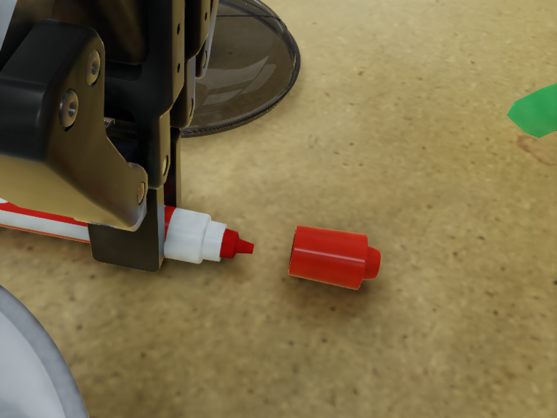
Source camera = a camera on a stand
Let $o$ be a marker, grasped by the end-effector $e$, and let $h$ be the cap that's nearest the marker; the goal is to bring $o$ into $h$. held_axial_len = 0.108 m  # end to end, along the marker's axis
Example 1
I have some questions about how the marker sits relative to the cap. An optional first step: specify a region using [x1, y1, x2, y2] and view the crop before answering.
[180, 150, 360, 330]
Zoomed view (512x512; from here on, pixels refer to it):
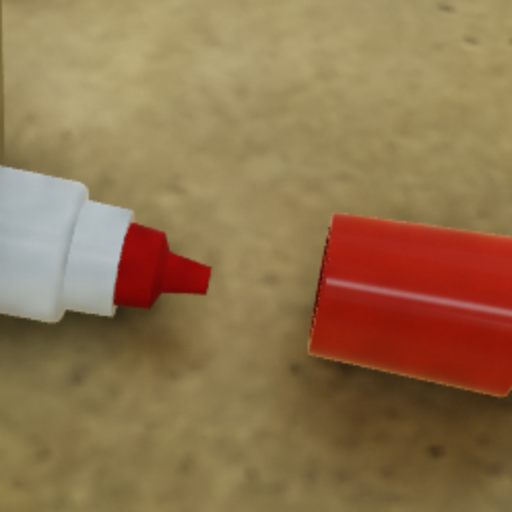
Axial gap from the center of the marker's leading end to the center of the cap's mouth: 12.5 mm
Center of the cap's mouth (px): (319, 282)
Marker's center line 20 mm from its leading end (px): (37, 246)
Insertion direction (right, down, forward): [0.98, 0.18, -0.01]
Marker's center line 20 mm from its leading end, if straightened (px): (36, 250)
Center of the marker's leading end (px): (208, 280)
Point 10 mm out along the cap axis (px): (233, 267)

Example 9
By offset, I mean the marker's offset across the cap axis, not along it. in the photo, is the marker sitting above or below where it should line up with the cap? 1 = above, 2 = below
2

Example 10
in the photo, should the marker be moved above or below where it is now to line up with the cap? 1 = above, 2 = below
1

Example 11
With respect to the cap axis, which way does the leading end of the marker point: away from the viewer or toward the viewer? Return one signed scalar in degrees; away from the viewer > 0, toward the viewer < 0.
+1
